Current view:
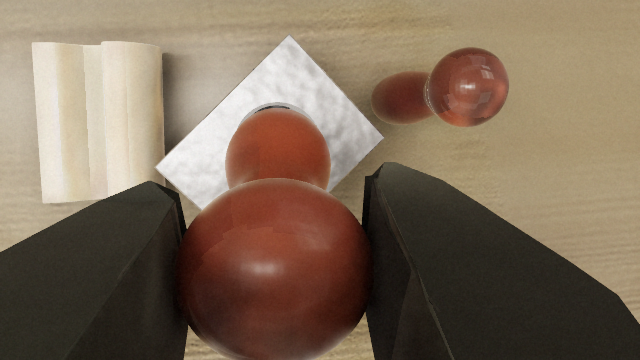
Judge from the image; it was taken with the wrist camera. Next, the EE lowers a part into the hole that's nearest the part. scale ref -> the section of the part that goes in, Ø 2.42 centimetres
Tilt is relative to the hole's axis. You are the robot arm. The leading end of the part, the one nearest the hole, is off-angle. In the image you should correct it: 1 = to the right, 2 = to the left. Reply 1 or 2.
2

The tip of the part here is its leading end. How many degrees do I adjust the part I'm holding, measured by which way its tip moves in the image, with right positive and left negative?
-1.6°

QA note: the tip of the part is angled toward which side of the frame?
Right

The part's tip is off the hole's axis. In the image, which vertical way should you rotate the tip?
Down

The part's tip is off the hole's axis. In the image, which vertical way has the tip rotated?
Up

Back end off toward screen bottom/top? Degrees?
Toward screen bottom, 17.0°
